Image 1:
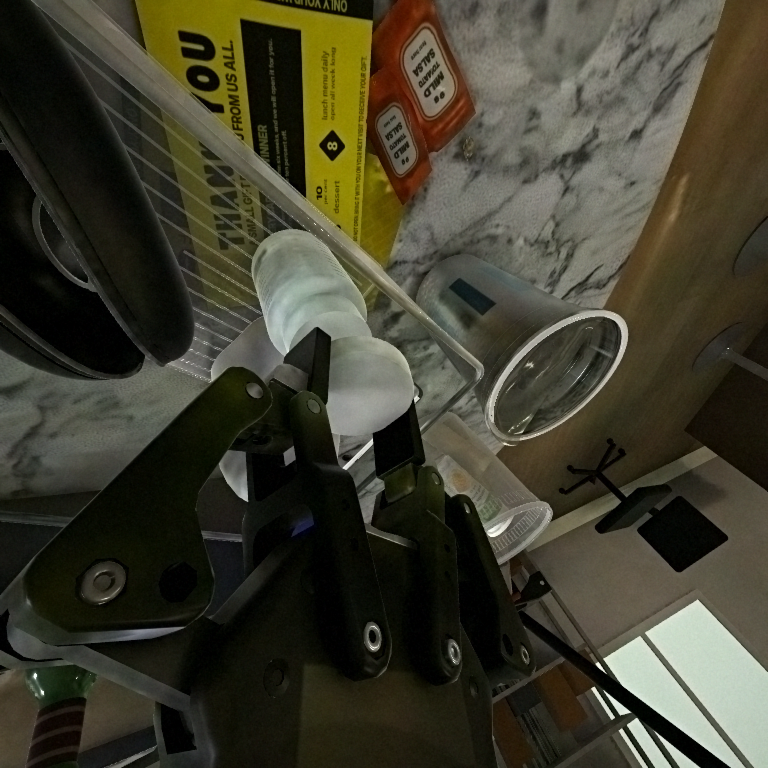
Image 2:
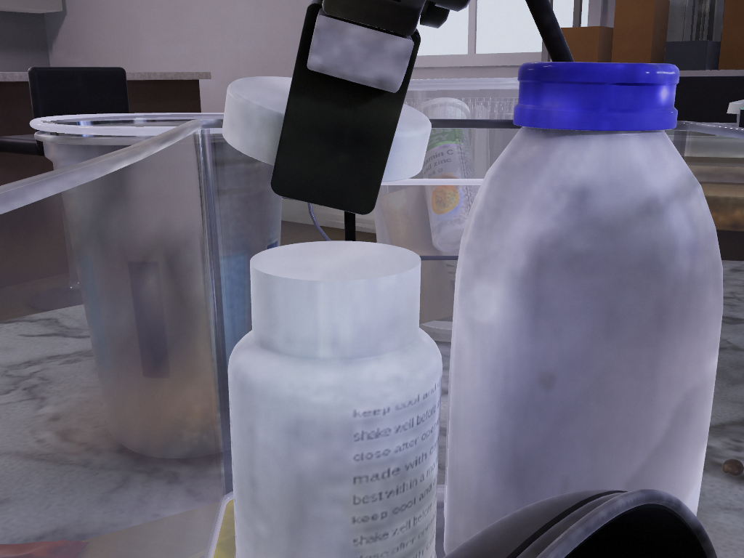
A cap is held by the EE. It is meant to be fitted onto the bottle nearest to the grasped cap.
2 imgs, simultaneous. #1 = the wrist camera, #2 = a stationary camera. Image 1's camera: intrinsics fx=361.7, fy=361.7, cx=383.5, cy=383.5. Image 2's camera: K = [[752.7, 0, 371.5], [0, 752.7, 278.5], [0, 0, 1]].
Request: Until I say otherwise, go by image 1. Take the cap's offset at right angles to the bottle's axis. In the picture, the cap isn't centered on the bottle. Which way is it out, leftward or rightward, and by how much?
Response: Rightward, 2.7 mm
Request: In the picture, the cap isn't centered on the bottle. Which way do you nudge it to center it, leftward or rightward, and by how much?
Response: Leftward, 2.7 mm
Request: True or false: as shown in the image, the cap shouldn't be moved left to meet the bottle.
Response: False
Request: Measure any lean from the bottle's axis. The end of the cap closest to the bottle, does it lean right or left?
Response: It leans right.
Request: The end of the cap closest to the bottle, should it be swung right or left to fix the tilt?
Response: It should be swung left.
